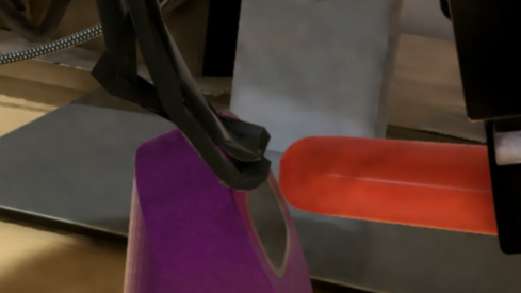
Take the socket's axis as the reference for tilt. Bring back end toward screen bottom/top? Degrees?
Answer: Toward screen top, 27°

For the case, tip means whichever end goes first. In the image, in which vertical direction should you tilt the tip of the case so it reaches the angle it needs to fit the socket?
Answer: Down

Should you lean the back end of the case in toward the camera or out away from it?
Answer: toward

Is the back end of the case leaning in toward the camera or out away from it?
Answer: away

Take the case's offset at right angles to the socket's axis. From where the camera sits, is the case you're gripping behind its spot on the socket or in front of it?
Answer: Behind

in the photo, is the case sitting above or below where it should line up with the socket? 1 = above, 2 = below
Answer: 1

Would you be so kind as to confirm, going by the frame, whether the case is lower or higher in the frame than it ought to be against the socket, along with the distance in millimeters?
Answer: Higher, 11.6 mm
